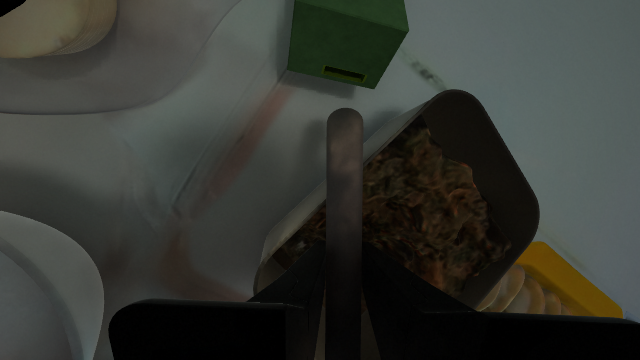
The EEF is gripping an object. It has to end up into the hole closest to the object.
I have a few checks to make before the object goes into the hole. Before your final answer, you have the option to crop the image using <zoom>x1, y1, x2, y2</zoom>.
<zoom>230, 0, 480, 250</zoom>
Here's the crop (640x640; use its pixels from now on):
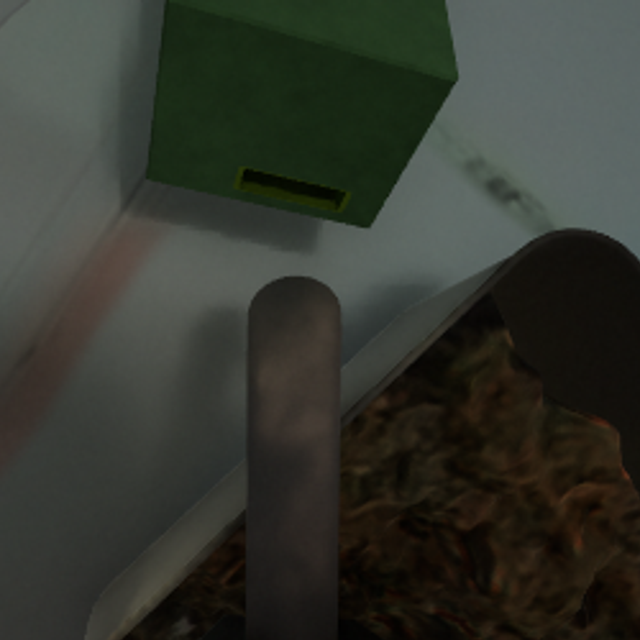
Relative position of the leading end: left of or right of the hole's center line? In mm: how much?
0 mm
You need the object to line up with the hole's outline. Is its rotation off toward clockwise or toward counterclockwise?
It's off toward counterclockwise.
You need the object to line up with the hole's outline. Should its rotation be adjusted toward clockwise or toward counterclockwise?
It should be adjusted toward clockwise.
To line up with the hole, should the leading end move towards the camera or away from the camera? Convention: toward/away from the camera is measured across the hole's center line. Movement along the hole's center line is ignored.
Towards
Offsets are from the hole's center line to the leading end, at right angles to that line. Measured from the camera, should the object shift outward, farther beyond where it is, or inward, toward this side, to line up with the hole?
Inward
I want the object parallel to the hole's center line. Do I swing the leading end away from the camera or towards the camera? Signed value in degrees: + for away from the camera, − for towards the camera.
1.5
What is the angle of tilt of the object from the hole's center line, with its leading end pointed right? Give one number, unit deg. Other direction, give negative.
0.4
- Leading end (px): (294, 276)
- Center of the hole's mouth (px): (292, 190)
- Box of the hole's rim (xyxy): [238, 168, 347, 211]
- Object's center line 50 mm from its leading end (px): (292, 479)
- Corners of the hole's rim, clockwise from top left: (244, 168), (347, 192), (337, 211), (238, 188)
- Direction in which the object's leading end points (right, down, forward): [0.05, -0.92, 0.38]
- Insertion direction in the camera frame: [0.05, -0.91, 0.40]
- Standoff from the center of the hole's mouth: 25 mm
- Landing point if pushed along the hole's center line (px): (294, 198)
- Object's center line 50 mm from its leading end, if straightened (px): (294, 476)
